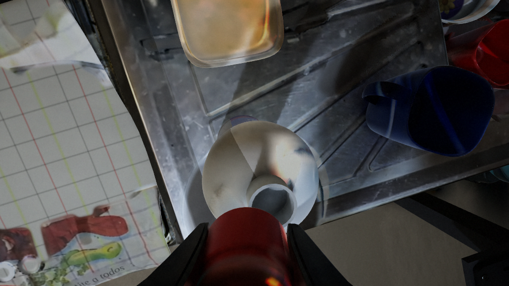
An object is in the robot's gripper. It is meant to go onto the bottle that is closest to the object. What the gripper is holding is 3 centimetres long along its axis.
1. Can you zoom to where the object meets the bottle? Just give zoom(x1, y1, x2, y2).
zoom(160, 116, 330, 286)
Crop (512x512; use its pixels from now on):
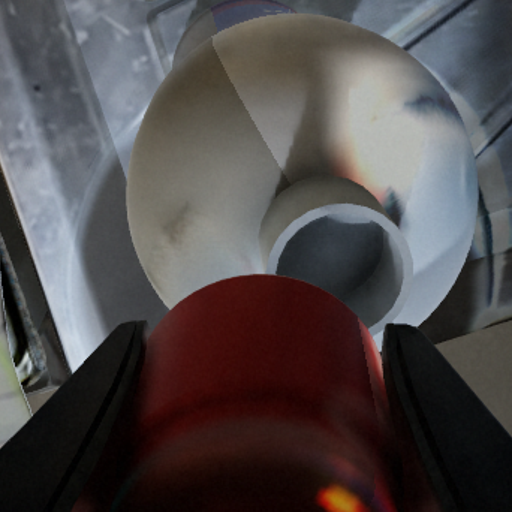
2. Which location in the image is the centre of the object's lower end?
(261, 380)
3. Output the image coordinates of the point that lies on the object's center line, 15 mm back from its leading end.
(258, 468)
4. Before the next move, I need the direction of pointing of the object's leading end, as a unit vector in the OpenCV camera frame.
[-0.01, -0.22, 0.97]
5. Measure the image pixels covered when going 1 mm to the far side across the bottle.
6.3
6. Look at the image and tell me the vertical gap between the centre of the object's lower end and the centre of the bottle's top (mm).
27
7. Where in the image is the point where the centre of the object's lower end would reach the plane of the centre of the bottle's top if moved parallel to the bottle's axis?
(248, 288)
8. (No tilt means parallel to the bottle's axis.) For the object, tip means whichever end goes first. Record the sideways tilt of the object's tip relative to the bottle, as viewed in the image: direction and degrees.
Right, 6.2°
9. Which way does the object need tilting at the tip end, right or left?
Left
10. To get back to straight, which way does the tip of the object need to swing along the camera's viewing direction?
Away from the camera
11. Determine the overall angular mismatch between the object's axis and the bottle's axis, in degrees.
6.9
